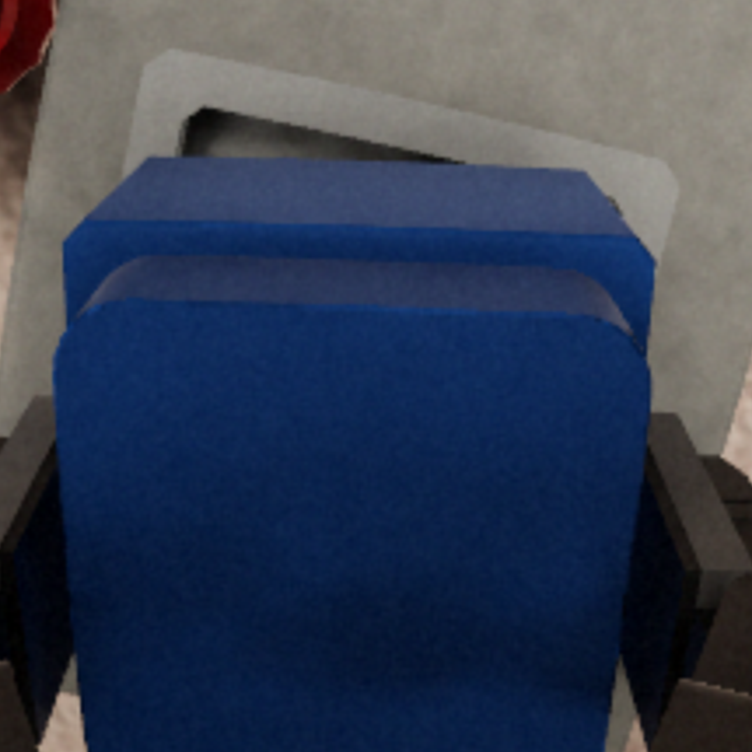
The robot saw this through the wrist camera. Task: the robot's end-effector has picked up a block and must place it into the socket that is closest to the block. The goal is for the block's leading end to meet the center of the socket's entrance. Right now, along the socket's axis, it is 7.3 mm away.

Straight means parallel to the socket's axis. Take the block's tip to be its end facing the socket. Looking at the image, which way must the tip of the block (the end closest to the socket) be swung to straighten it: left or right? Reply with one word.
left

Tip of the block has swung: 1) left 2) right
2

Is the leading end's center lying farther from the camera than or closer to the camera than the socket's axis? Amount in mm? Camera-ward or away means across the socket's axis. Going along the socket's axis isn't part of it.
0 mm
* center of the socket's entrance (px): (360, 376)
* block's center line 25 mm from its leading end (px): (354, 466)
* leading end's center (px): (359, 388)
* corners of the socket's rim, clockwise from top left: (185, 102), (630, 201), (515, 617), (105, 541)
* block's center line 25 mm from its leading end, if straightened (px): (370, 450)

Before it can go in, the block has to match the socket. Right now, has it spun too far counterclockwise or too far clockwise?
counterclockwise

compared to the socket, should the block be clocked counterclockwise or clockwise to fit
clockwise

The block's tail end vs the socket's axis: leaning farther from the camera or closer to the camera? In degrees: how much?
3.8° farther

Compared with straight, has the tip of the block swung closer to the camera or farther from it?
closer
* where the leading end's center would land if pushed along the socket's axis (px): (357, 374)
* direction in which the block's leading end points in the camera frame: [0.00, -0.35, 0.94]
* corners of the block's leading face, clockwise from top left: (132, 154), (601, 169), (561, 595), (147, 581)
